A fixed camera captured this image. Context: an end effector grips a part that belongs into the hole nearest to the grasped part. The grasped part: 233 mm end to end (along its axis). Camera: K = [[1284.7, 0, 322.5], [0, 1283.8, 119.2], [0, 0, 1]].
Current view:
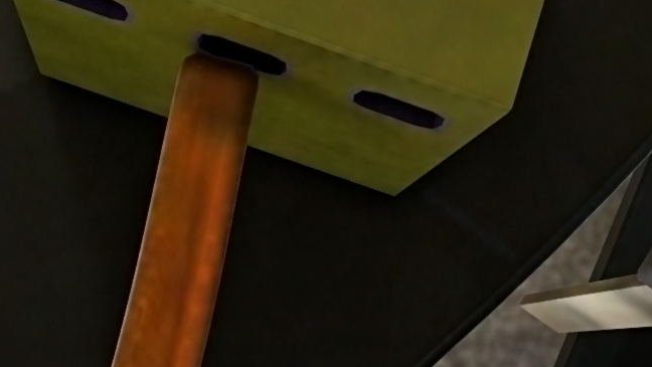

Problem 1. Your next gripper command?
Swing the part's rear end 6.4 degrees left and 2.8 degrees away from the camera, pivoting on its leading end. Move the part 1.9 mm right and 2.5 mm towards the camera. Then slide it straight in.
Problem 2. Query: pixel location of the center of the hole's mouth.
[241, 55]
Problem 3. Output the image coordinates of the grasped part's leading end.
[222, 61]
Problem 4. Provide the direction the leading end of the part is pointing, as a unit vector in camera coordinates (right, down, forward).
[0.19, -0.95, 0.26]
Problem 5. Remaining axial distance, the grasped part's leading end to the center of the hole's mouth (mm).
0.9 mm
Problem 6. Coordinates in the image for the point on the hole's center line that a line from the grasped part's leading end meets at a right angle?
[239, 62]
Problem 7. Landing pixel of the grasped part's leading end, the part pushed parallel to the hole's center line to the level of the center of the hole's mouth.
[224, 54]
